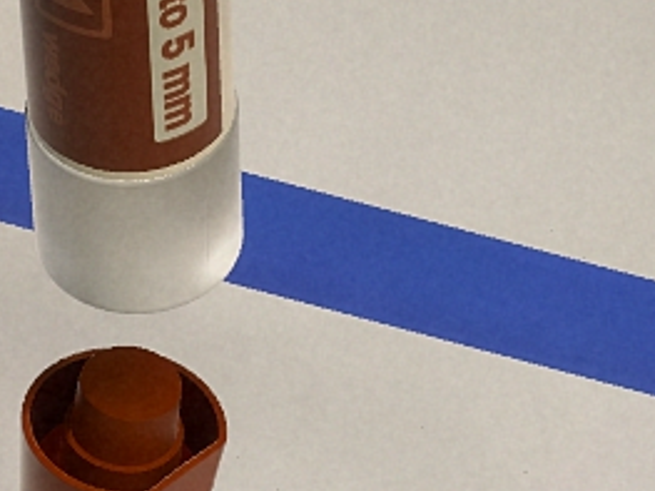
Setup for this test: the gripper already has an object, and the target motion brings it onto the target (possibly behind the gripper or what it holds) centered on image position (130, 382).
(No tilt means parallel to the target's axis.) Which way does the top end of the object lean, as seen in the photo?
Left
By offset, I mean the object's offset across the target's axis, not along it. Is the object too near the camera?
Yes
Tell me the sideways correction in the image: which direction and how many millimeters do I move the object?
Right, 1 mm
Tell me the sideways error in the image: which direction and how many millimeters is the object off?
Left, 1 mm
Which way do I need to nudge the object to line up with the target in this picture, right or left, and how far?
Right, 1 mm
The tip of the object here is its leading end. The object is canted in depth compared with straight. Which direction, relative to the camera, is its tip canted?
Away from the camera
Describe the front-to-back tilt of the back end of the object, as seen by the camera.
Leaning toward the camera
